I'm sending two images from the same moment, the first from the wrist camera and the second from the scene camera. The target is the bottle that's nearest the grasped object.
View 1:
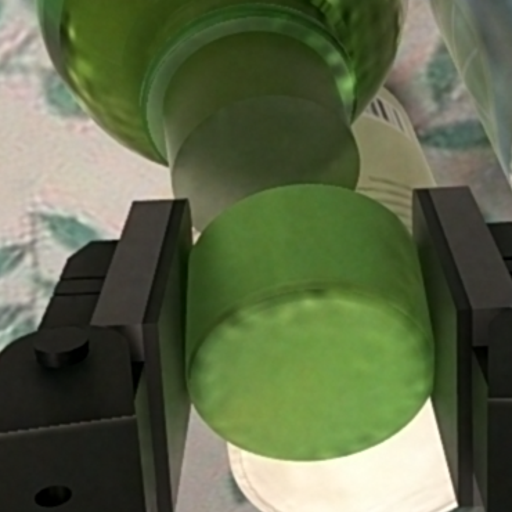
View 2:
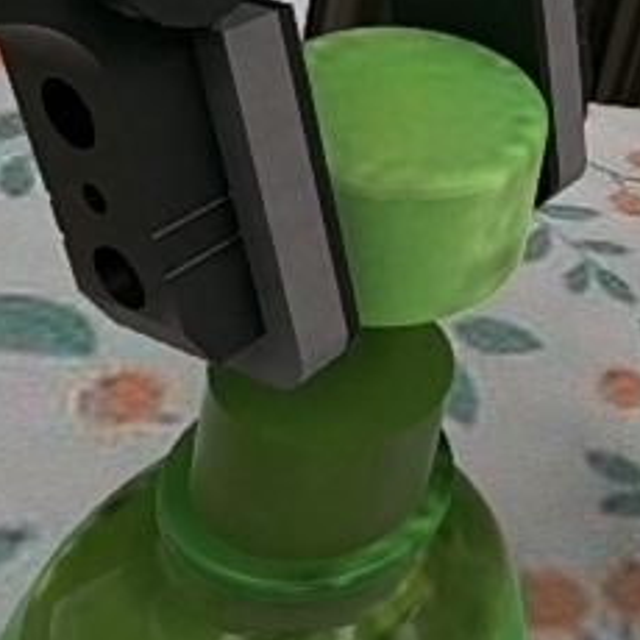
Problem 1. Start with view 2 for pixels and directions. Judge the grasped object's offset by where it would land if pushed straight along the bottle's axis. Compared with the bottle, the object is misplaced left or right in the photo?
Right
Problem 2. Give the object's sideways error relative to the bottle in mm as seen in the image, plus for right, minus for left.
+3 mm
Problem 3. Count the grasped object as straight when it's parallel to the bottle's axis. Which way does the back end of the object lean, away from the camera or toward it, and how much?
Toward the camera, 5 degrees.
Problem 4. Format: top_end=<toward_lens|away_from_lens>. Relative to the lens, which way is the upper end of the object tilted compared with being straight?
top_end=toward_lens
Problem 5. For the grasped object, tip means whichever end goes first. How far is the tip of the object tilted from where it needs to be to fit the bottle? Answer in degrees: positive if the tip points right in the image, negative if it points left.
+3°
